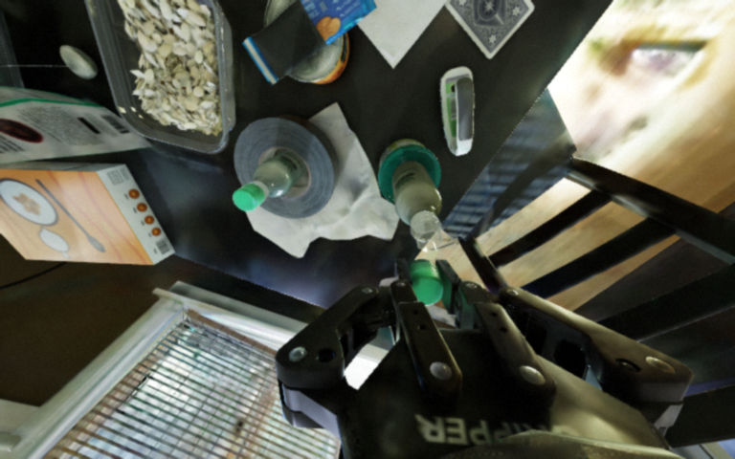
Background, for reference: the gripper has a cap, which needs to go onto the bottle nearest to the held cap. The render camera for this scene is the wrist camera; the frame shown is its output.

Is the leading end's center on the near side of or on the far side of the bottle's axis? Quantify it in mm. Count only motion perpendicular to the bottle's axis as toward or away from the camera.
Far side, 13.9 mm
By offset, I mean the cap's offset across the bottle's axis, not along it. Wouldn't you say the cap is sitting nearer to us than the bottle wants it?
No
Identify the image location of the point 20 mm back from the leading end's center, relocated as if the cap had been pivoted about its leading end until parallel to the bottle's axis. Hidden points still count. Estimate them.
(424, 293)
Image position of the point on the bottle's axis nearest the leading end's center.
(434, 255)
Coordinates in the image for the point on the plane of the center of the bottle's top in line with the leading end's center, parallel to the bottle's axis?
(417, 258)
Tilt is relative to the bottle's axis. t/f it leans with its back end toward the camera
true
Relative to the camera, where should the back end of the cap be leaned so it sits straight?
Away from the camera
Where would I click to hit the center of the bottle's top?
(430, 241)
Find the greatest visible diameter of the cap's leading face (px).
35 px
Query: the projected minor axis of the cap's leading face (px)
27 px
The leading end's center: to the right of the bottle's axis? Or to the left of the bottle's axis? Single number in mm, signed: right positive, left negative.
-12.8
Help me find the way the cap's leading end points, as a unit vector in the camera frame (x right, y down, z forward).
[0.06, -0.43, 0.90]
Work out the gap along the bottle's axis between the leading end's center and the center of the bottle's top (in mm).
17.1 mm
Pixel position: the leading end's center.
(420, 273)
